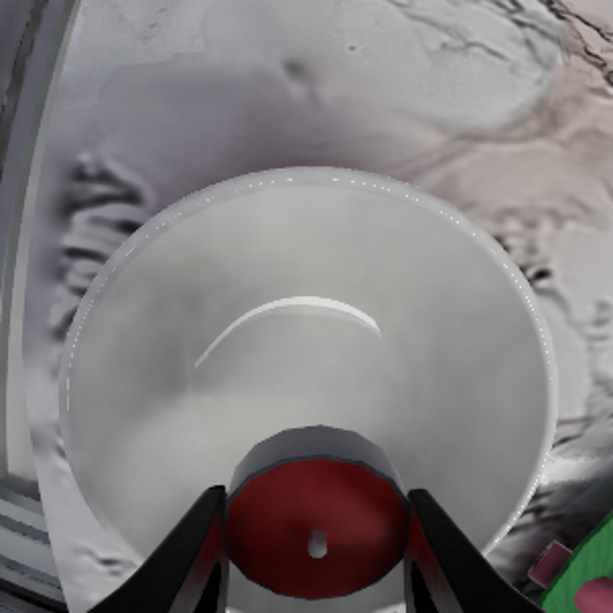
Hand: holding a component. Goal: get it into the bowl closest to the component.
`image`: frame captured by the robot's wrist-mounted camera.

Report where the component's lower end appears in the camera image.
(315, 500)

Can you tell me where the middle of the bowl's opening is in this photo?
(313, 444)

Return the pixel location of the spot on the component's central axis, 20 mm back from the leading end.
(317, 553)

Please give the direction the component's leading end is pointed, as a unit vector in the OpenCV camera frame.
[0.00, 0.01, 1.00]

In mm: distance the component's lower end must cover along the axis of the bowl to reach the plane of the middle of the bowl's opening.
1 mm

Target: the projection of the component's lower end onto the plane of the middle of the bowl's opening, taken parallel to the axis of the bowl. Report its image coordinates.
(315, 497)

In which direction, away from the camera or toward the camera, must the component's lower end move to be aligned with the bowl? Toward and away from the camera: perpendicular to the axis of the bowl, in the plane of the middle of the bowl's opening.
toward

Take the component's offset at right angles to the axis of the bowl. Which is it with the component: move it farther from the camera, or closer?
Move it closer to the camera, 14 mm.

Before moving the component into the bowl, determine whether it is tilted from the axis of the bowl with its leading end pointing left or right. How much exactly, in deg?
right, 1.2°
